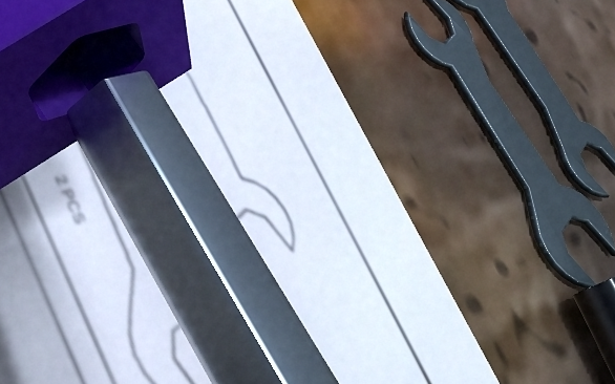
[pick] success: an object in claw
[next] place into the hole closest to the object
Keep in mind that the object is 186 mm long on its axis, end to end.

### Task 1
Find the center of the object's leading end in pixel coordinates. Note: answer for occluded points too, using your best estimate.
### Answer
[109, 101]
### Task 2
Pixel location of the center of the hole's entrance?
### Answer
[88, 72]
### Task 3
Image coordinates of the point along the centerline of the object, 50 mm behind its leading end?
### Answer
[252, 347]
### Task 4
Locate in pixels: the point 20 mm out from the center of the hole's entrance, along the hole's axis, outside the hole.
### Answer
[151, 158]
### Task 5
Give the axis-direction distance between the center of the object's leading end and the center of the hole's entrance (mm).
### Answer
3.5 mm
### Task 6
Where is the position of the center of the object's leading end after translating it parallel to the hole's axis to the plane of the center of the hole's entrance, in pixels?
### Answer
[99, 87]
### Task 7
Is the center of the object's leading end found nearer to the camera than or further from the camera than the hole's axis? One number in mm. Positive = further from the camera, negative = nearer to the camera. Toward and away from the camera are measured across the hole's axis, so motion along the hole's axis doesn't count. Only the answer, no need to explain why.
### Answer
+6.8
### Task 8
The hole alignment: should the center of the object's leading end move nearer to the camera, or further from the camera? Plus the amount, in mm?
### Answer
Nearer, 6.8 mm
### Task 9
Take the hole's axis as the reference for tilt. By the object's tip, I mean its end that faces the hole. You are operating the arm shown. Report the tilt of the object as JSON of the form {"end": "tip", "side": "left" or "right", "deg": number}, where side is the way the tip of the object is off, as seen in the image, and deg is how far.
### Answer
{"end": "tip", "side": "right", "deg": 5}
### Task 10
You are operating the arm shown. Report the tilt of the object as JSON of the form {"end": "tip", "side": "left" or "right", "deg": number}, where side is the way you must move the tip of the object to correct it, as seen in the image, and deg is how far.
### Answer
{"end": "tip", "side": "left", "deg": 5}
